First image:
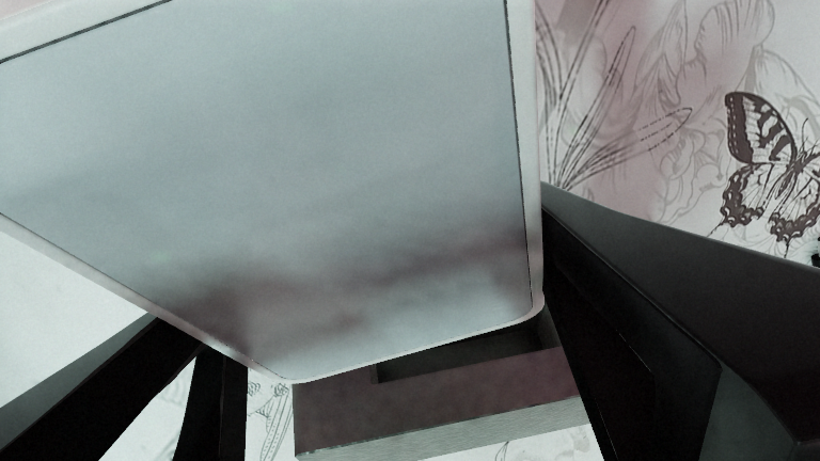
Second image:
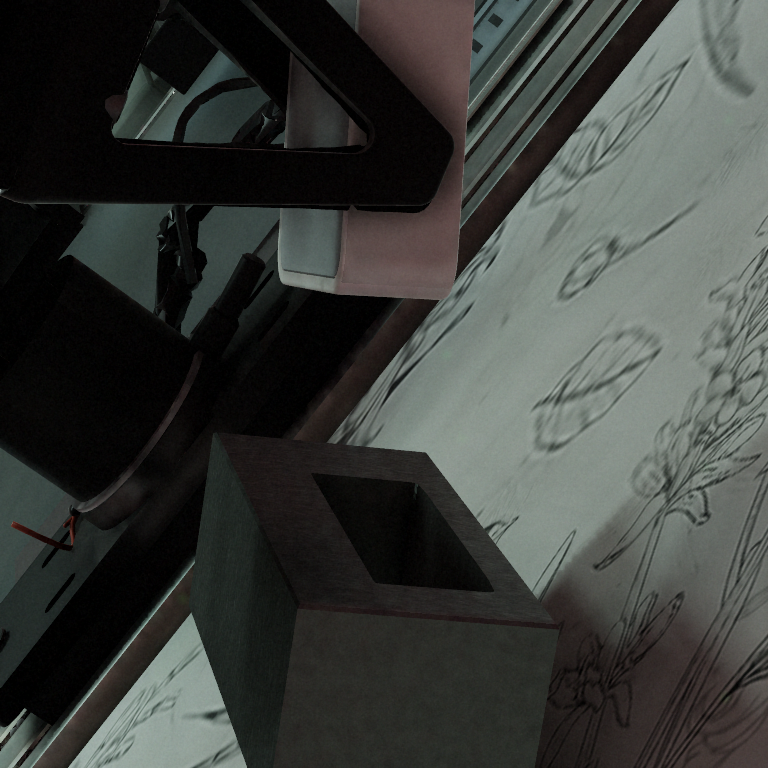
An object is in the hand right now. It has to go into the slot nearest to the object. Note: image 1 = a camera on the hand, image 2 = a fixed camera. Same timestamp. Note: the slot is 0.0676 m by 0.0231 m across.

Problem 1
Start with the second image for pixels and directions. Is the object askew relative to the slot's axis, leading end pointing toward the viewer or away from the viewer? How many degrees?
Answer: 10 degrees toward
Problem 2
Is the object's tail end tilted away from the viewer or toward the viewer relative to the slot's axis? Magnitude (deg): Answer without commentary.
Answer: 10 degrees away
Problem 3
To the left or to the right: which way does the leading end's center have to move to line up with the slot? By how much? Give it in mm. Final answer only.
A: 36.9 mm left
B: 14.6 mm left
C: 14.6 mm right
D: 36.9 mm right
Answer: C
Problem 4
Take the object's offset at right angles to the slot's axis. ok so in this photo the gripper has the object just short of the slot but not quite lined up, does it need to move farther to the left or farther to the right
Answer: farther to the right
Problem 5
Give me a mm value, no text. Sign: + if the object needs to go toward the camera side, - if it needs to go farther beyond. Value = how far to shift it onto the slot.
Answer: 16.8
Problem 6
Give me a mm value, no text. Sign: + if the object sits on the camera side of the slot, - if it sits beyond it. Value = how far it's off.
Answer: -16.8
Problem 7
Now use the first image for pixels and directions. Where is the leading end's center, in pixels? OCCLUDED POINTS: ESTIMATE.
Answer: (403, 313)
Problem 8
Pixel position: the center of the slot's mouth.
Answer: (465, 331)
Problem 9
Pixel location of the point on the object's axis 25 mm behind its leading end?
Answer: (375, 271)
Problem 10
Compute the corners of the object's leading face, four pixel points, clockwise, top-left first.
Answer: (291, 308), (505, 245), (532, 320), (297, 386)
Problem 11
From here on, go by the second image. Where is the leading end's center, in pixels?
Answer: (360, 292)
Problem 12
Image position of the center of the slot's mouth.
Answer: (398, 529)
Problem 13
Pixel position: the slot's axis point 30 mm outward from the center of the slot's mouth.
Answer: (422, 379)
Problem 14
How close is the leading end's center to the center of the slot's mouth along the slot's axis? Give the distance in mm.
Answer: 41.4 mm
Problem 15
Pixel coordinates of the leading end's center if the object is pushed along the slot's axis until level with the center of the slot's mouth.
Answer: (328, 493)
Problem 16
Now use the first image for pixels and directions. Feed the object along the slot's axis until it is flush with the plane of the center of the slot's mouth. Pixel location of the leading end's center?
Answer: (413, 372)
